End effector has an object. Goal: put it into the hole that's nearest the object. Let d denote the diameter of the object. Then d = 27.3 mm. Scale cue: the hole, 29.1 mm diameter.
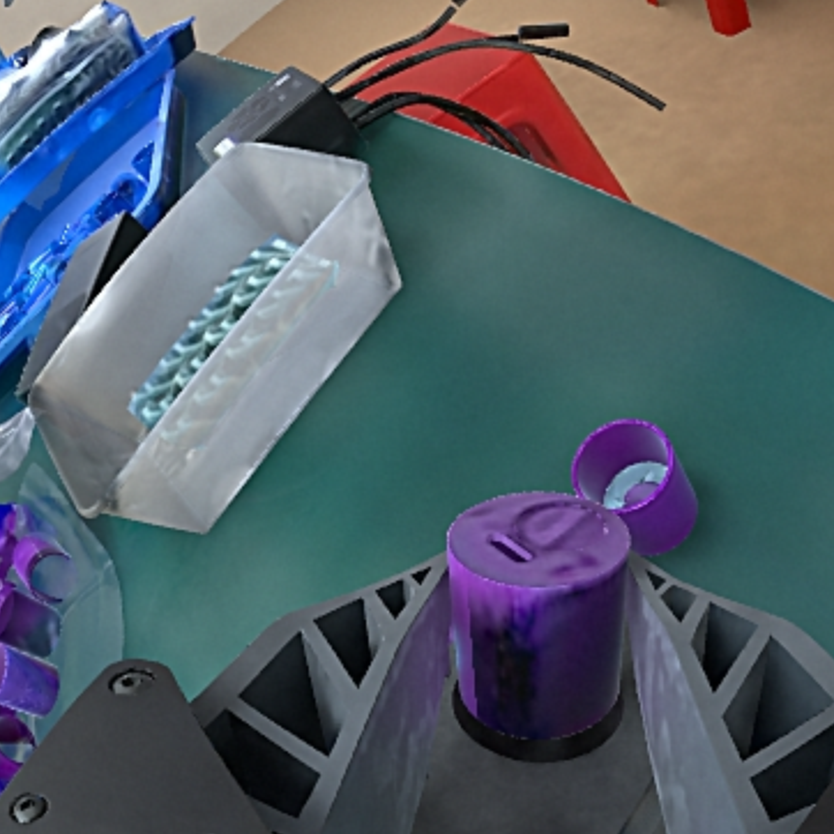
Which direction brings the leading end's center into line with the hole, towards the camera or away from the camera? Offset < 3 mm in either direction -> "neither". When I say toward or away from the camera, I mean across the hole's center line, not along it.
neither
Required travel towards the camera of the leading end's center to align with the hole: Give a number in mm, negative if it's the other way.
+2.4
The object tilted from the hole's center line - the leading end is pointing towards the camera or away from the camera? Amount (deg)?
0 degrees
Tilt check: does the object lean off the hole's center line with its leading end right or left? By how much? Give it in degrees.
Right, 3 degrees
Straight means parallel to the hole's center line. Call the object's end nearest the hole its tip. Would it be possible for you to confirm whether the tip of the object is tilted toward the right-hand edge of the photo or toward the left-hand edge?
It is tilted toward the right-hand edge.
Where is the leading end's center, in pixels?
[539, 682]
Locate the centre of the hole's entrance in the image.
[538, 698]
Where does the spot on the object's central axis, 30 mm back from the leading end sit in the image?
[538, 534]
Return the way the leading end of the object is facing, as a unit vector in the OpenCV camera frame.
[-0.01, 0.91, 0.40]
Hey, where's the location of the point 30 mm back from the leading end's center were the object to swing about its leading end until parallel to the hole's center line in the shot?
[549, 535]
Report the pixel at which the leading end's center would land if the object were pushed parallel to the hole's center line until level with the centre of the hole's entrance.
[539, 689]
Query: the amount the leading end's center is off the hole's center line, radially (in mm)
2.4 mm
